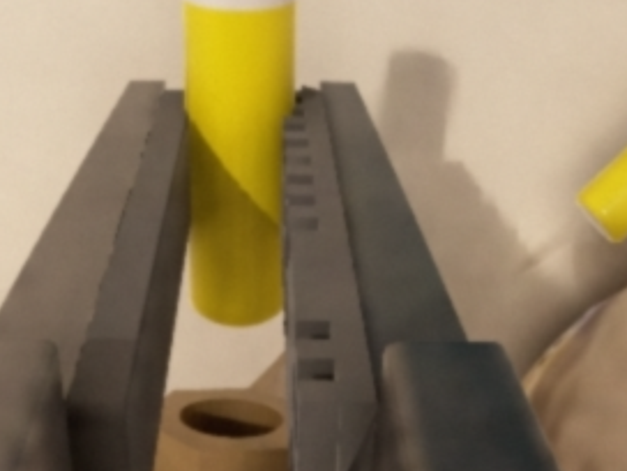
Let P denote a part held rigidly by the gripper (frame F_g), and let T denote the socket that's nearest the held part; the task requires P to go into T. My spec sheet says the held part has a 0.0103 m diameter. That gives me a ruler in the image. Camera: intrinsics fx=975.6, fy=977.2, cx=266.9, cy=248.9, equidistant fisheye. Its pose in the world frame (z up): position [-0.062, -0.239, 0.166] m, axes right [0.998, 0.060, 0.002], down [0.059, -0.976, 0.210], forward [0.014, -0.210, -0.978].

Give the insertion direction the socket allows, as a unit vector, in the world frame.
[0.00, -1.00, 0.00]
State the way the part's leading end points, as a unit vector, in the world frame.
[0.04, -0.95, -0.29]
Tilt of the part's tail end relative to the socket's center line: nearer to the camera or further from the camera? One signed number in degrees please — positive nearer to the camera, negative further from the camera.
17
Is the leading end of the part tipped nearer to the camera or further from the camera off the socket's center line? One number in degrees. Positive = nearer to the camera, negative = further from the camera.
-17
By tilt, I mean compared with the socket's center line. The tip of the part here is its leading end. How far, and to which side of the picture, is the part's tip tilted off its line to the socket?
3° to the right
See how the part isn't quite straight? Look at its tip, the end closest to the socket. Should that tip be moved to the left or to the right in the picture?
Left
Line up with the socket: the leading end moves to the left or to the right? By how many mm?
0 mm
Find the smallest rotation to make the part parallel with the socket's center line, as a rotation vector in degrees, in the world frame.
[-17, 0, -3]
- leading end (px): [239, 305]
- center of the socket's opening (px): [231, 417]
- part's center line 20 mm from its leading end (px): [239, 125]
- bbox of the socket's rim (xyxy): [179, 398, 282, 437]
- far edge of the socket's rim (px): [232, 398]
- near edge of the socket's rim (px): [230, 437]
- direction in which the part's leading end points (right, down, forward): [-0.01, 0.87, 0.49]
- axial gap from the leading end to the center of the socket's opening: 12 mm
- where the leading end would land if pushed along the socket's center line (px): [233, 409]
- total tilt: 17°
